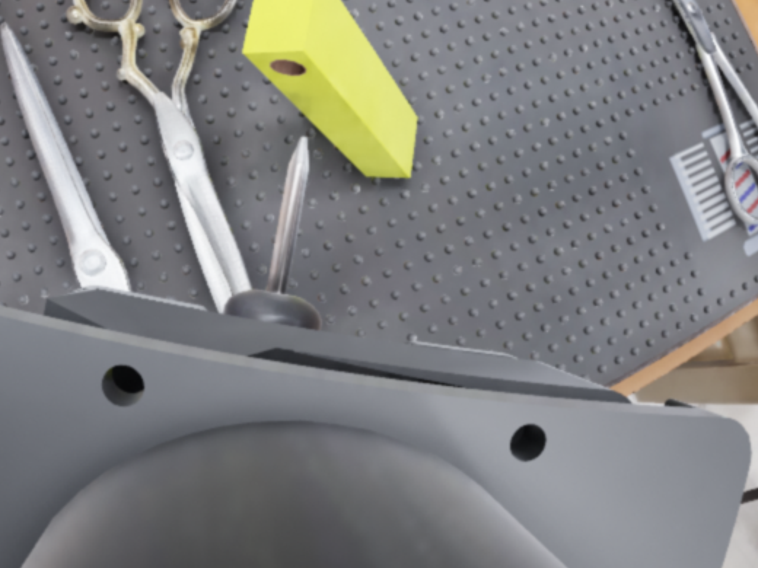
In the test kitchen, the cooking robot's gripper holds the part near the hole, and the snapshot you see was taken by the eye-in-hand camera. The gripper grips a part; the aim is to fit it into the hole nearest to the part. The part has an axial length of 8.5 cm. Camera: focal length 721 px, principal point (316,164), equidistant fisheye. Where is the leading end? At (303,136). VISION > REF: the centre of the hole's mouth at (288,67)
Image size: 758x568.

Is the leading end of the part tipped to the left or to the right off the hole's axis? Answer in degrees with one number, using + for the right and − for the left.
0

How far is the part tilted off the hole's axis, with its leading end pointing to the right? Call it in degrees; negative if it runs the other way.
0

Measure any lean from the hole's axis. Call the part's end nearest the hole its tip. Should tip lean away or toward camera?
away

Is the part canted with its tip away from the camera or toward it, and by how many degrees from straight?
Tip toward the camera, 7°
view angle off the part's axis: 78°
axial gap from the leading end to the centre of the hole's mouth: 16.8 mm
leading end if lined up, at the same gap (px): (276,131)
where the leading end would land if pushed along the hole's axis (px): (314,72)
